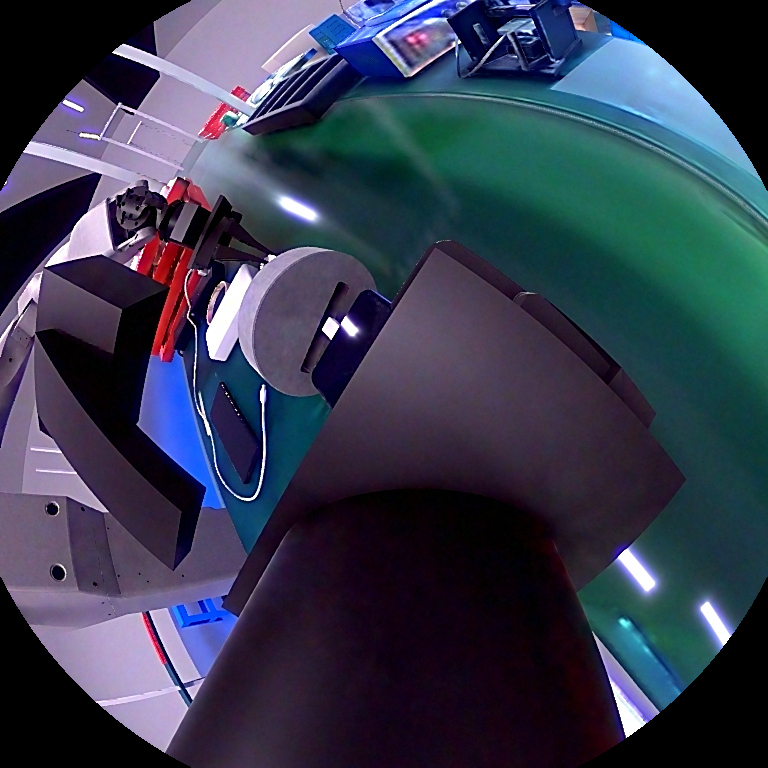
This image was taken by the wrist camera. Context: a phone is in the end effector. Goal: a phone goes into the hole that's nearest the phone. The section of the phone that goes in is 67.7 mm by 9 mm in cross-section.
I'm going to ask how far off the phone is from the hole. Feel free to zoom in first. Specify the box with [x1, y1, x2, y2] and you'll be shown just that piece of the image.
[240, 210, 430, 400]
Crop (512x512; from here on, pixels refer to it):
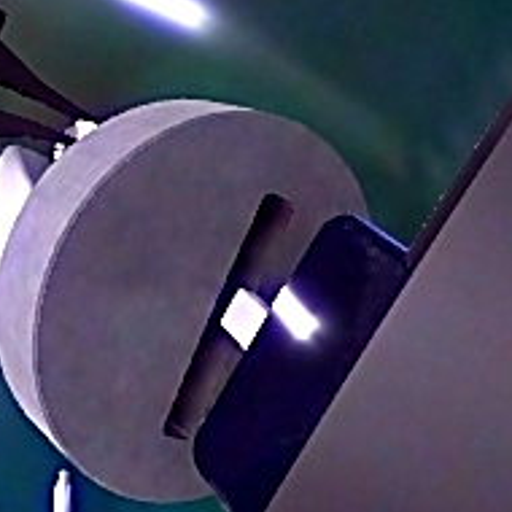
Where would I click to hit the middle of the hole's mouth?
(226, 318)
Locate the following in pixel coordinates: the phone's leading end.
(236, 307)
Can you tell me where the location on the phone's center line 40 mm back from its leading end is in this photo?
(316, 387)
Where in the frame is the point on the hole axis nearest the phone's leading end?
(232, 321)
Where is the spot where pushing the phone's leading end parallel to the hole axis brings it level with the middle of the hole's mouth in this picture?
(231, 304)
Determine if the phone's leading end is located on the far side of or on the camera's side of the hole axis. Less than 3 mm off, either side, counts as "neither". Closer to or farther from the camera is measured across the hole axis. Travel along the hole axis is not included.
neither
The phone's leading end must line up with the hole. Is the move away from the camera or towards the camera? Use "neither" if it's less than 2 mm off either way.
neither
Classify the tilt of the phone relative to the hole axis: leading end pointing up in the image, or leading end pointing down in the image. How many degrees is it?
up, 10.9 degrees
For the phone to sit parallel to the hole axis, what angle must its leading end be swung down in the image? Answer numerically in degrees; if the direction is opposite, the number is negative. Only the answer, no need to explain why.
10.9
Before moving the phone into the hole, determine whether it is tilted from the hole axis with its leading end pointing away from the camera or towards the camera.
away
